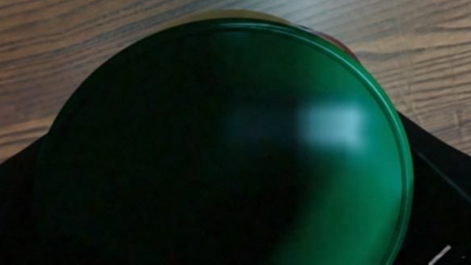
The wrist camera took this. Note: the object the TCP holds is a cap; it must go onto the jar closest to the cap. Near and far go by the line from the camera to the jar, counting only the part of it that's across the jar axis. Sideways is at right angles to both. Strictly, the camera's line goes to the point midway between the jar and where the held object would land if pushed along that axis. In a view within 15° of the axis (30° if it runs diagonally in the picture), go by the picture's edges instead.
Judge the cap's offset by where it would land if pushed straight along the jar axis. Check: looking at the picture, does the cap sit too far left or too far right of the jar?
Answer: Too far left

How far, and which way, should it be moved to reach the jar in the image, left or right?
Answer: 22 mm right

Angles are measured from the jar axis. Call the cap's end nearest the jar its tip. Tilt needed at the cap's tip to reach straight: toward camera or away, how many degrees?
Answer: Away, 8°

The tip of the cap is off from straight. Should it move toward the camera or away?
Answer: away

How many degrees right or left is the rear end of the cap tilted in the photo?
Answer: 5° left.

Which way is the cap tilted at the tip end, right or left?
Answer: Right

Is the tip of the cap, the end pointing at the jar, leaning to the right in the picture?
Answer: Yes
